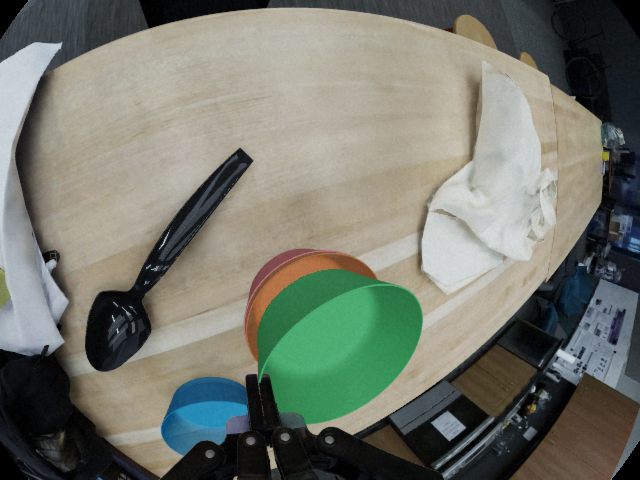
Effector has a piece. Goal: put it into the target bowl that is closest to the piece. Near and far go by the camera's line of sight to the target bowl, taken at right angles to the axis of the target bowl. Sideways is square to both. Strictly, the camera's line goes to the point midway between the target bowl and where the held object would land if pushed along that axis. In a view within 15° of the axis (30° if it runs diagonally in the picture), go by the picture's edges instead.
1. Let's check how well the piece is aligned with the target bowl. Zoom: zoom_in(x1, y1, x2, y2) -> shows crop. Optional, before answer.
zoom_in(190, 180, 430, 420)
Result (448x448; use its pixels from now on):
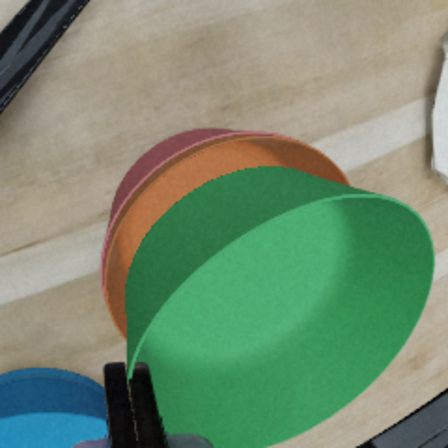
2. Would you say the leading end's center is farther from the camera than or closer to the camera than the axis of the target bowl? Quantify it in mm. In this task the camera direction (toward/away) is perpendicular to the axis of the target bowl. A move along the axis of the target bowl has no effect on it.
Closer, 7.4 mm
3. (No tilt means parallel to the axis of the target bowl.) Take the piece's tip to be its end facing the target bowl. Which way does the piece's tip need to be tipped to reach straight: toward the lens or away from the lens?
Away from the lens, by 6°.
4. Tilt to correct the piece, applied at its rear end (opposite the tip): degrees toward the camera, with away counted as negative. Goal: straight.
6°
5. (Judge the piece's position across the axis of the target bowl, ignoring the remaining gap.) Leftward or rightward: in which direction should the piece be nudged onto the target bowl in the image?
Rightward
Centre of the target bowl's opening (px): x=244, y=269
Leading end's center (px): x=240, y=272
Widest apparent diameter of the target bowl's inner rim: 268 px
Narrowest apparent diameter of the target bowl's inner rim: 209 px
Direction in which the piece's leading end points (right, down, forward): [-0.44, -0.32, 0.84]
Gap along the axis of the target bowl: 8.9 mm
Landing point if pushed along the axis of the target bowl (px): x=232, y=261
